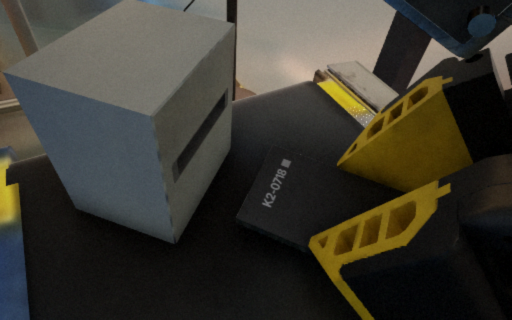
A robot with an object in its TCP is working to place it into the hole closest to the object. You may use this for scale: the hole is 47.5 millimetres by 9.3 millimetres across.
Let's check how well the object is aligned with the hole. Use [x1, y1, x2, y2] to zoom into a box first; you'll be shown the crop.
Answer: [130, 0, 420, 290]
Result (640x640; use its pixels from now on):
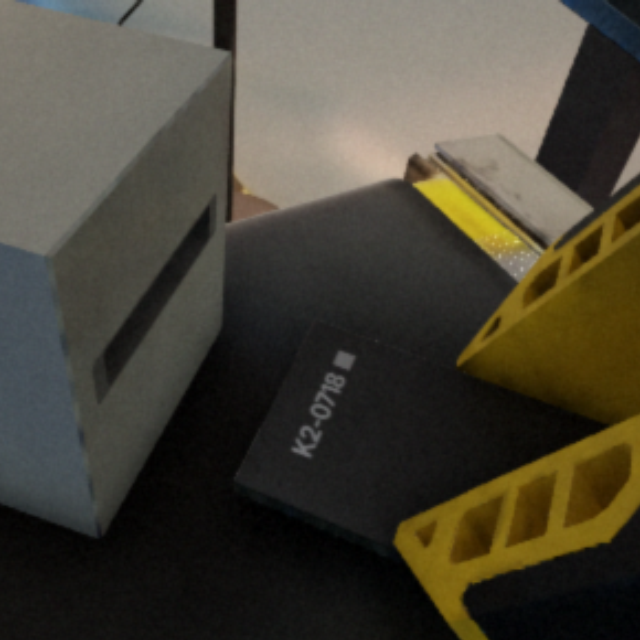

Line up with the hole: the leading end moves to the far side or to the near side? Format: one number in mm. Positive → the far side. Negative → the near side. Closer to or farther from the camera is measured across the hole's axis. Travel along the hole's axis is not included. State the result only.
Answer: -23

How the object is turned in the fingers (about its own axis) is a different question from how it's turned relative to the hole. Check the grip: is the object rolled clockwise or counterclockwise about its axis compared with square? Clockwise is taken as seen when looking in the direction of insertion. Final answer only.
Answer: Counterclockwise

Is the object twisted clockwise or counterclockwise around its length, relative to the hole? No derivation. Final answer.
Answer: Counterclockwise

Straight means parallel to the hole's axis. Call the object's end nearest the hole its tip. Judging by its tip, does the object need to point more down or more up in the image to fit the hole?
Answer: down

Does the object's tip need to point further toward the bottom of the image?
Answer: Yes

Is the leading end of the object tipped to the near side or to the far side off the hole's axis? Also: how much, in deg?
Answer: Far side, 3.2°

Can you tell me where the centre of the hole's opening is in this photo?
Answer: (163, 288)

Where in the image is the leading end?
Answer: (276, 400)

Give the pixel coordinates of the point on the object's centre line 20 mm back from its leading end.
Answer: (360, 433)

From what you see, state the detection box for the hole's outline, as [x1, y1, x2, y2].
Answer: [103, 203, 209, 388]

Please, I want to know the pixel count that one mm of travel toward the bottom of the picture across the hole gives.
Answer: 5.1

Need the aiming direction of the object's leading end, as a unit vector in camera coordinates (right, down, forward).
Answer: [-0.91, -0.34, 0.22]

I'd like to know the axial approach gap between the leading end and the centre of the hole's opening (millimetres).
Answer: 25 mm

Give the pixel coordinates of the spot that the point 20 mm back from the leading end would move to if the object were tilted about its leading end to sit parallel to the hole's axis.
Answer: (362, 427)

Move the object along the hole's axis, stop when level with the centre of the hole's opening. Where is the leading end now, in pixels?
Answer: (174, 368)
